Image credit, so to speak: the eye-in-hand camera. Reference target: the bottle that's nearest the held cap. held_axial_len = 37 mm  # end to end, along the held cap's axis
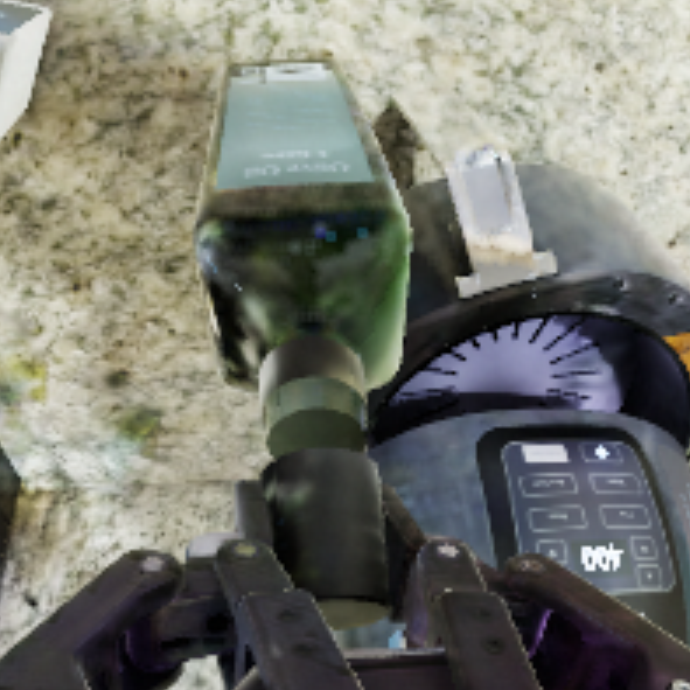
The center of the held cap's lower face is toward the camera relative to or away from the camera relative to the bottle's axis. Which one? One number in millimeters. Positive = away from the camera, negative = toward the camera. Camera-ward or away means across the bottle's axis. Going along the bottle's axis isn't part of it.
-1.6

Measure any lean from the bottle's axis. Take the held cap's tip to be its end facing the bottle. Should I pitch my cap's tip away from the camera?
Yes.

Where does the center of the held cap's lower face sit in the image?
[319, 477]

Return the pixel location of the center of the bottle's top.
[316, 442]

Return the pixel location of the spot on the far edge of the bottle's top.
[318, 473]

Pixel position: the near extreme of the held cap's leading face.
[317, 447]

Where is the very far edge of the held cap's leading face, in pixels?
[320, 502]

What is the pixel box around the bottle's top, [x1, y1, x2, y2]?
[266, 407, 366, 473]

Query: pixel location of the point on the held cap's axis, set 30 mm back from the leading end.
[326, 587]

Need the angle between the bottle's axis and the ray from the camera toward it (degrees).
48.8 degrees

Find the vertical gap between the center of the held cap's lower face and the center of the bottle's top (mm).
13.3 mm

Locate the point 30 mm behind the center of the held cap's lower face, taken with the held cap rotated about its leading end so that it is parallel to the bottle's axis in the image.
[324, 578]

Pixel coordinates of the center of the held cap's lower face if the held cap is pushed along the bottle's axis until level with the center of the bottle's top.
[316, 438]
